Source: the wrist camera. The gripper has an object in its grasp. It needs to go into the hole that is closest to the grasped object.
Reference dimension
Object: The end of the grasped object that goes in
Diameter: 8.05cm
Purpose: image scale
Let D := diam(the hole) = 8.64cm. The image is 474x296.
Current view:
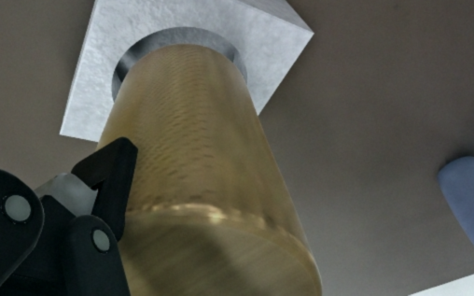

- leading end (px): [184, 105]
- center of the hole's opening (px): [181, 89]
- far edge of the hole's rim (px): [190, 138]
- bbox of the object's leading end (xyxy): [119, 42, 248, 158]
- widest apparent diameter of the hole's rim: 137 px
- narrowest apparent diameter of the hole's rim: 111 px
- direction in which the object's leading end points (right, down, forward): [-0.07, -0.47, 0.88]
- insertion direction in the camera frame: [-0.18, -0.63, 0.76]
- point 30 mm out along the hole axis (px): [187, 120]
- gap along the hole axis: 1.03 cm
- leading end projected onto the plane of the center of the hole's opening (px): [182, 95]
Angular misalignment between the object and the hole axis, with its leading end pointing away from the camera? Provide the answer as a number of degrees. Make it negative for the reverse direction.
+11.7
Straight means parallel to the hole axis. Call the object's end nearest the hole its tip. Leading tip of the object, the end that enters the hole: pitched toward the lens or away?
Away
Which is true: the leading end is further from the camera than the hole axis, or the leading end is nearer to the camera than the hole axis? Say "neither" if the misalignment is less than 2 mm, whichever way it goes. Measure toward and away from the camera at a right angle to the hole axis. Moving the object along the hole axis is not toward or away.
further
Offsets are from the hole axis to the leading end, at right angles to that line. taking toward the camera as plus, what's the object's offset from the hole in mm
-4.7 mm
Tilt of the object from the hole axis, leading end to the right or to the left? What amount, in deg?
4.8 deg right
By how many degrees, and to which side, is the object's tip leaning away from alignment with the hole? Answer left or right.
4.8 degrees, right
